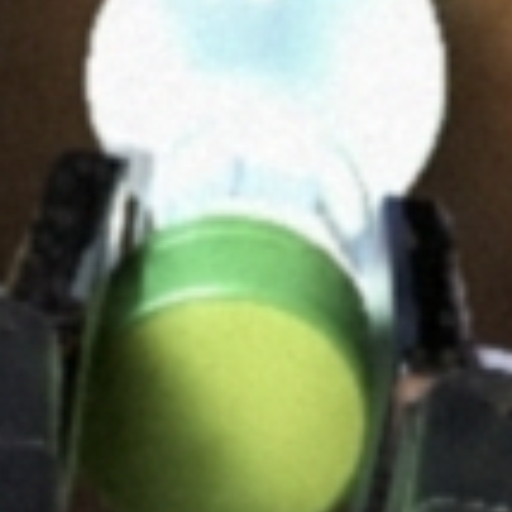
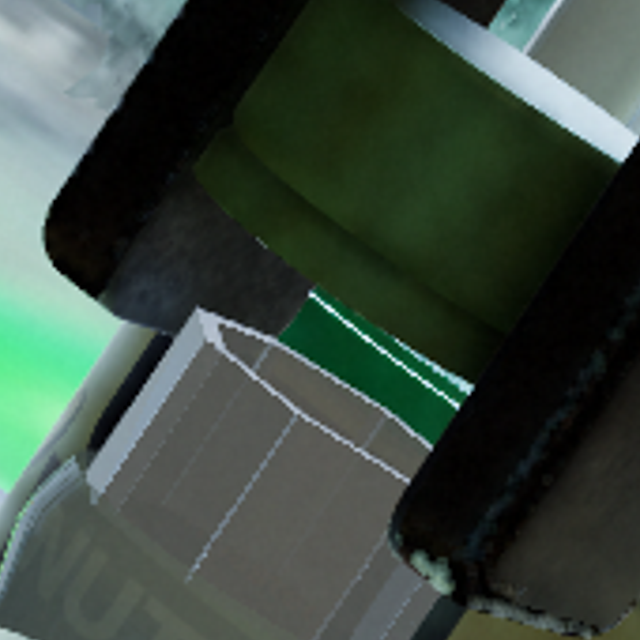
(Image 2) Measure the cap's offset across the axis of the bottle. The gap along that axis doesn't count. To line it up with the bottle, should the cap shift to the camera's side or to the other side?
the other side
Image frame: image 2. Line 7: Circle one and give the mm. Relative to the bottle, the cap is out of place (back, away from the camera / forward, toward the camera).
Forward, toward the camera, 0.8 mm
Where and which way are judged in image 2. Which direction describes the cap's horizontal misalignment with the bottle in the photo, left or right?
Left
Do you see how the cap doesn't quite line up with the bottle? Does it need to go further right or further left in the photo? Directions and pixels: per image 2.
It needs to go further right.
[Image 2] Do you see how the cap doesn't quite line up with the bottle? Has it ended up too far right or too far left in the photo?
It's ended up too far left.
